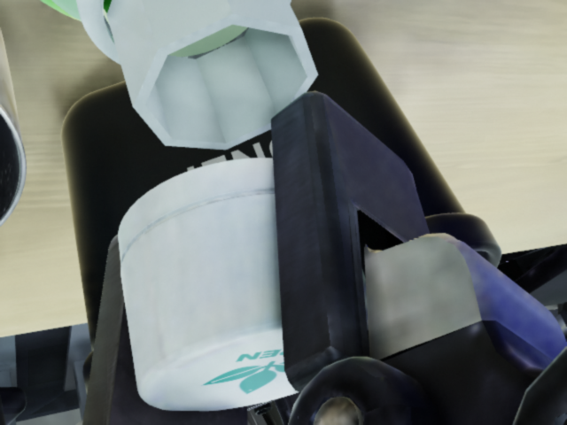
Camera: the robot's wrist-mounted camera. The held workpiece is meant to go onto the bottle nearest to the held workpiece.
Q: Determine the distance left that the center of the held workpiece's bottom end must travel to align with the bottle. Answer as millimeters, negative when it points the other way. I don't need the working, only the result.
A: -6
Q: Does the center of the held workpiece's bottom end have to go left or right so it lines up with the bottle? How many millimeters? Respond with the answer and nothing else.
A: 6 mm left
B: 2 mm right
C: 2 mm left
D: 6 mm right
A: D
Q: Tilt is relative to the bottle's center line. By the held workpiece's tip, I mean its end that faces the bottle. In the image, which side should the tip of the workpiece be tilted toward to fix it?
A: Left
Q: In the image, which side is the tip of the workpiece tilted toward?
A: Right
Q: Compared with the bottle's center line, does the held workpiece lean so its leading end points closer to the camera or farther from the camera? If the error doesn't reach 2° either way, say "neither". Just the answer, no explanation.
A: neither
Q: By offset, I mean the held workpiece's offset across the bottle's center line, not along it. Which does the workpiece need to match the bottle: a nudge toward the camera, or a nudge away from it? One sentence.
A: It needs a nudge toward the camera.
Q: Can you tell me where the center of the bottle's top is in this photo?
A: (229, 90)
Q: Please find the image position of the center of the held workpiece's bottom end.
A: (230, 222)
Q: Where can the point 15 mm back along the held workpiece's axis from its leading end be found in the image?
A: (254, 327)
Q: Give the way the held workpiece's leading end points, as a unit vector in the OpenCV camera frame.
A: [-0.23, -0.84, 0.48]
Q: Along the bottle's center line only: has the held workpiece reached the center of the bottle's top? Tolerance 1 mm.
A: No
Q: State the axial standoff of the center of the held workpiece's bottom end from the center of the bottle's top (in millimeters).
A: 12
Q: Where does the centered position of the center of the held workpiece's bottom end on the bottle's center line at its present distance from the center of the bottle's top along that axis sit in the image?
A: (258, 164)
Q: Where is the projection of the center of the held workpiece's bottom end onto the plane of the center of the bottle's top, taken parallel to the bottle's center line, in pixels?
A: (205, 152)
